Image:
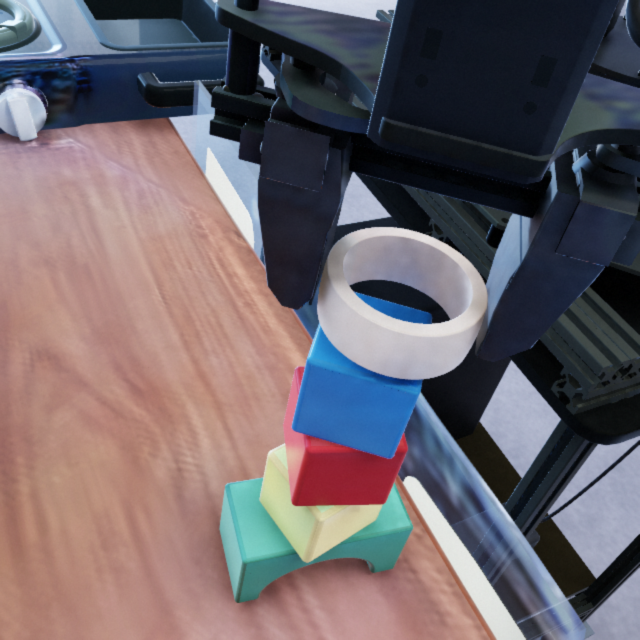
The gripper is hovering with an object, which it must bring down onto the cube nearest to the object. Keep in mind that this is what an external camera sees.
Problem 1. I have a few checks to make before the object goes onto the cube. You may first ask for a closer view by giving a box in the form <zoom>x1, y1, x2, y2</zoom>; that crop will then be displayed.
<zoom>260, 250, 500, 490</zoom>
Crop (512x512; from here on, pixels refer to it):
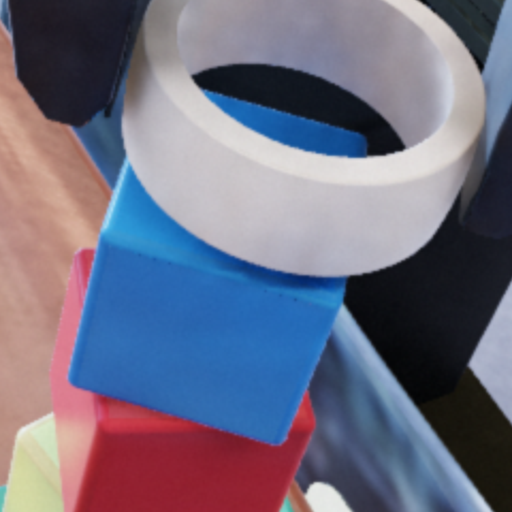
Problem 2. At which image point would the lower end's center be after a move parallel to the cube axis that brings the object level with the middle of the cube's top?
(279, 167)
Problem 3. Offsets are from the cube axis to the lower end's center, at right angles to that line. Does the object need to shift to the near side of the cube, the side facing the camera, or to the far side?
near
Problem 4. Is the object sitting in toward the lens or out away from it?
out
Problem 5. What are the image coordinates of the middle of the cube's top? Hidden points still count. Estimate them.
(243, 179)
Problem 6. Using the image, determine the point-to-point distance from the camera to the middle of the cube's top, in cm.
17.7 cm
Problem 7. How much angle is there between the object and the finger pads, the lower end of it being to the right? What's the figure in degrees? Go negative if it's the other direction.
0
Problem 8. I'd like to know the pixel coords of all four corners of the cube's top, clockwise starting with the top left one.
(153, 70), (371, 131), (345, 304), (97, 233)
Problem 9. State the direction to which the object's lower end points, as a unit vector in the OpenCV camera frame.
[-0.16, 0.73, 0.66]
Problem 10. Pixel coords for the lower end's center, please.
(284, 151)
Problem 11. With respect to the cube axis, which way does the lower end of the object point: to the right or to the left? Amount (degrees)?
right, 1°
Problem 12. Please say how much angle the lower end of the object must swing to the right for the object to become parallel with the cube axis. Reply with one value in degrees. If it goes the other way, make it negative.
-1
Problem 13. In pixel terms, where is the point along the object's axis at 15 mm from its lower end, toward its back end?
(315, 55)
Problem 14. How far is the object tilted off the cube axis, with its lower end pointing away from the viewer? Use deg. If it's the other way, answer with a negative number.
-1
